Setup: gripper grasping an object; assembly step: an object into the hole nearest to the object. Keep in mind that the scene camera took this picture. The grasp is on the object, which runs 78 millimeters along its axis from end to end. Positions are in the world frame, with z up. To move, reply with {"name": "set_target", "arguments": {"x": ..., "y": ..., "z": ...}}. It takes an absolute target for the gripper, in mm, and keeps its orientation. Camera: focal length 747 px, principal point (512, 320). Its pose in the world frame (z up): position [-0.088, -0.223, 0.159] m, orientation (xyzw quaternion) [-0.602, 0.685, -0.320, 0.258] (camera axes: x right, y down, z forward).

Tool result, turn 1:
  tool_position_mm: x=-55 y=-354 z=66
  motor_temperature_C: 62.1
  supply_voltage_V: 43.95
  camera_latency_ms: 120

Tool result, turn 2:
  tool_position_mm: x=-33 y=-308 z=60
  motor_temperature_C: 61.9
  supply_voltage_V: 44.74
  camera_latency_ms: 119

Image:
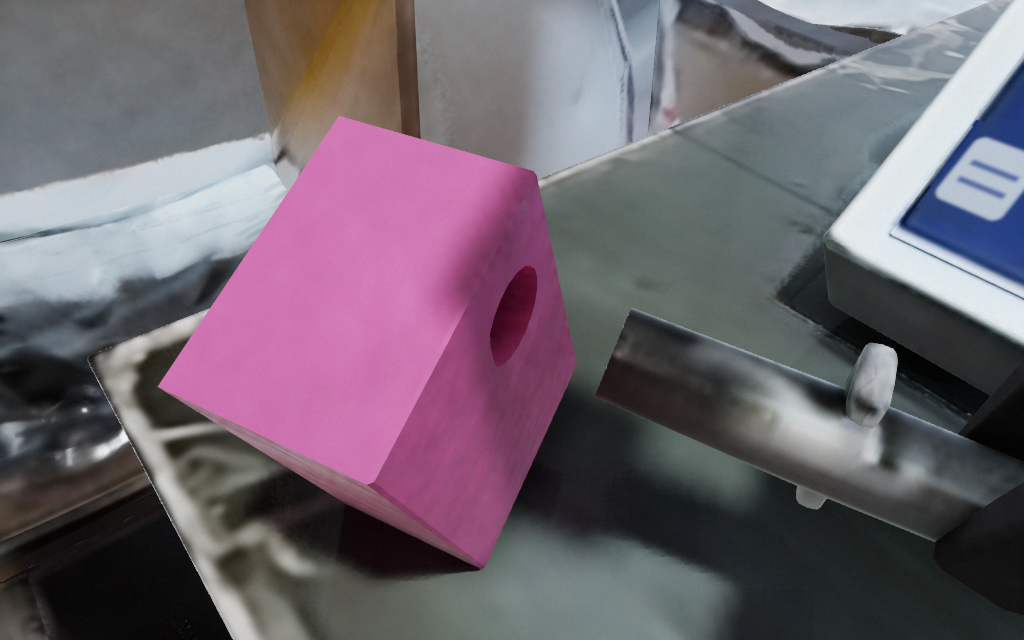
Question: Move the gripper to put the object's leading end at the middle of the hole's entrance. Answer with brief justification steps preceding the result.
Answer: Now at x=-33 y=-308 z=60
Move by x=11 y=15 z=0
x: -33 + 11 = -22
y: -308 + 15 = -293
z: 60 + 0 = 60
Answer: {"name": "set_target", "arguments": {"x": -22, "y": -293, "z": 60}}
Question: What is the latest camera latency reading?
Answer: 119 ms
